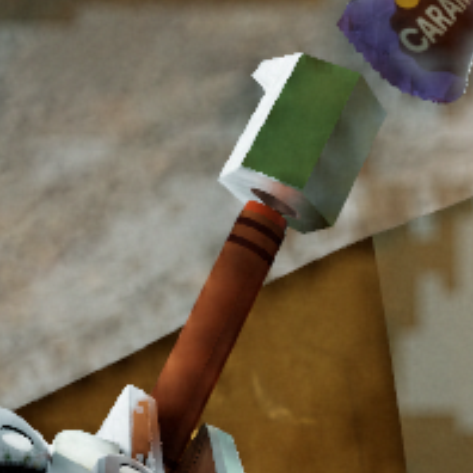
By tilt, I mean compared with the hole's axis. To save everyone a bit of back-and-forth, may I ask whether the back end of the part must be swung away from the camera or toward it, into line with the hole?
Away
